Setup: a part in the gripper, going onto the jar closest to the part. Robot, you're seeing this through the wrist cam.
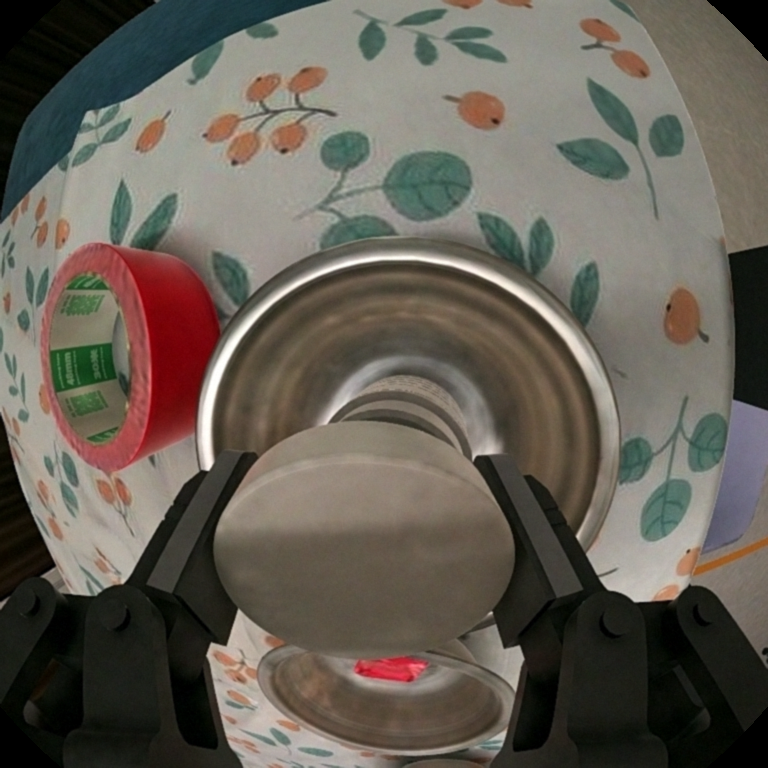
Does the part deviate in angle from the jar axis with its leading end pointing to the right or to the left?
left

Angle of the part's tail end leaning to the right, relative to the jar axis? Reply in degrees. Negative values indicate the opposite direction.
13

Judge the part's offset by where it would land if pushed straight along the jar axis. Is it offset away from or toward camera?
Toward

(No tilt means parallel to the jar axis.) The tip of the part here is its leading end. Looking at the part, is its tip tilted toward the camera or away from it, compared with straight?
toward

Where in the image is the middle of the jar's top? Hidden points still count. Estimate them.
[386, 486]

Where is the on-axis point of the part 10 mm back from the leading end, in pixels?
[363, 580]

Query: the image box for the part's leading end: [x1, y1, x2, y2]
[234, 419, 494, 618]

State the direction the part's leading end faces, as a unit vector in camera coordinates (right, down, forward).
[-0.03, -0.27, 0.96]

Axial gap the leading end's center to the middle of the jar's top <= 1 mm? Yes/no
no

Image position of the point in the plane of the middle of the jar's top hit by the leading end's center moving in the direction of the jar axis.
[388, 480]

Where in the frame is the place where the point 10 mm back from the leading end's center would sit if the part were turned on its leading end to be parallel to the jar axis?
[351, 575]

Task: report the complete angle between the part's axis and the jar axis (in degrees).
13

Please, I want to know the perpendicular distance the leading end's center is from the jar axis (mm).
2
